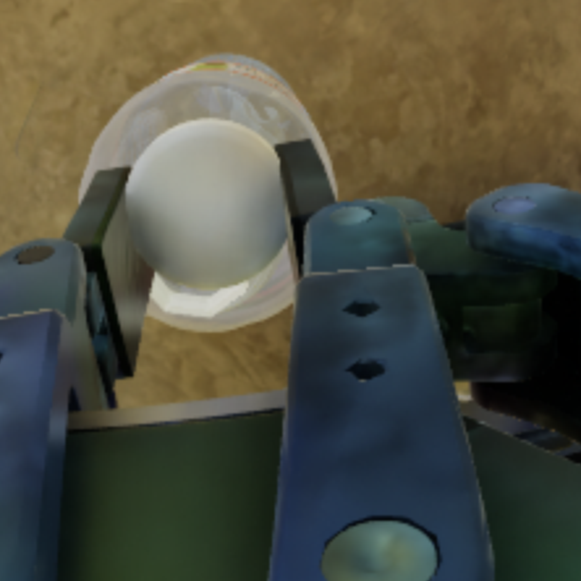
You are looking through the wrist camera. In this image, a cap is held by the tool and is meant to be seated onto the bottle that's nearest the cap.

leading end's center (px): (210, 199)
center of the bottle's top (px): (192, 262)
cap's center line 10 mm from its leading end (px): (208, 209)
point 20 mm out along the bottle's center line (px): (182, 301)
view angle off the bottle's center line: 18.9°
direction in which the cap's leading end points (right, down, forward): [0.00, -0.09, 1.00]
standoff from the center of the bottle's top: 6.1 mm
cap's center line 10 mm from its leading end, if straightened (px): (206, 213)
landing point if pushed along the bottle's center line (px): (212, 191)

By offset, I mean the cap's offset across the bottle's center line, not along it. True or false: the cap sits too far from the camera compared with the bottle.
False

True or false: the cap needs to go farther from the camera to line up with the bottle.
True

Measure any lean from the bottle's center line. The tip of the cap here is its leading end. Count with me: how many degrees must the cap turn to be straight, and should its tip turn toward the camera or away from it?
4.2 degrees, toward the camera.

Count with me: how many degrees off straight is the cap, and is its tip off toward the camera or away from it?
4.2 degrees, away from the camera.
